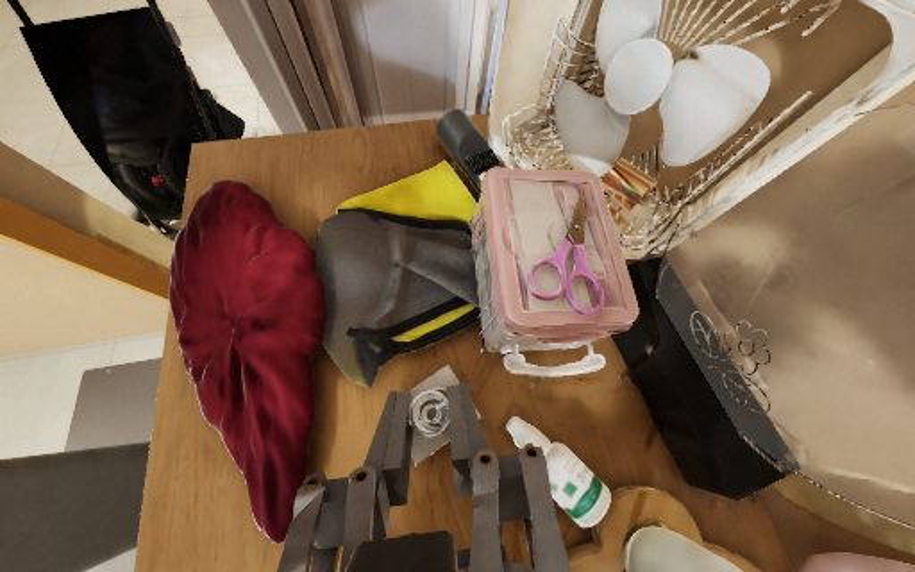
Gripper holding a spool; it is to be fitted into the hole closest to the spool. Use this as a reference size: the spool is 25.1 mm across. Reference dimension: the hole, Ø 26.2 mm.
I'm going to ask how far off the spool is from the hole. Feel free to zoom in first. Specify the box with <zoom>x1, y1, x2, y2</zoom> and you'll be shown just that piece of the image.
<zoom>350, 330, 530, 510</zoom>
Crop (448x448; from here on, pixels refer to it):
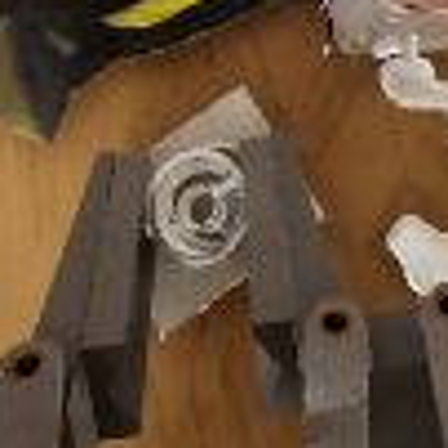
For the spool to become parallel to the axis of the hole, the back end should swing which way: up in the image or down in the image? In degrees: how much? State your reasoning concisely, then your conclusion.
Leading end at (204, 210)
30 mm back along its center line: (197, 206)
If it were straight, that would be at (200, 213)
The difference has a component of 7.5 px up in the image
At about 4.74 px/mm, that's 7.5 / 4.74 = 1.6 mm
Its back end leans asin(1.6 / 30) = 3° that way, so its leading end points down in the image
Answer: Down, 3°
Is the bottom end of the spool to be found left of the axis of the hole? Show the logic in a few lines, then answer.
Leading end at (204, 210), hole at (215, 193)
Gap along the axis ≈ 2.6 mm
Pushed straight in, it lands at (205, 210)
Its miss has a component of 9.6 px left
Scale that way ≈ 3.69 px/mm
Offset = 9.6 / 3.69 = 2.6 mm
Answer: Yes
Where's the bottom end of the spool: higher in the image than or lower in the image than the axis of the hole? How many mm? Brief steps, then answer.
Leading end at (204, 210), hole at (215, 193)
Gap along the axis ≈ 2.6 mm
Pushed straight in, it lands at (205, 210)
Its miss has a component of 16.8 px down in the image
Scale that way ≈ 4.02 px/mm
Offset = 16.8 / 4.02 = 4.2 mm
Answer: Lower, 4.2 mm
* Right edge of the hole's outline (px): (263, 193)
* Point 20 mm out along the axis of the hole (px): (213, 193)
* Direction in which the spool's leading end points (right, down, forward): [-0.02, 0.42, 0.91]
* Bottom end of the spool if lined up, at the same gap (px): (215, 193)
